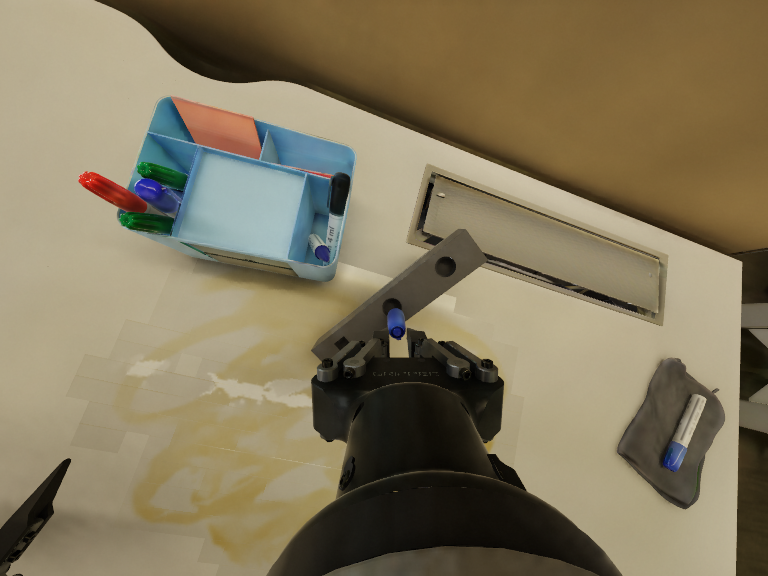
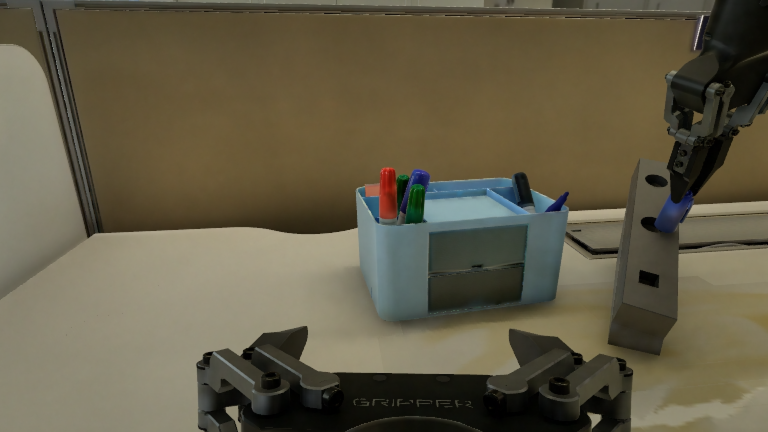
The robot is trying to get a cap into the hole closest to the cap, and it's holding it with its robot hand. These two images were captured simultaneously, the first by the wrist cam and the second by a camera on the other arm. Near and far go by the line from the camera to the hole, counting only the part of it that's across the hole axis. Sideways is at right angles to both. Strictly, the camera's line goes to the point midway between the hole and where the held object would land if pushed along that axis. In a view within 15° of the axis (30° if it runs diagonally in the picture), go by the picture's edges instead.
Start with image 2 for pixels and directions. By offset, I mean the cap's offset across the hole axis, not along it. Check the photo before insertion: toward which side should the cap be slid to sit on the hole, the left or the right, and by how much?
The left, 9.5 mm
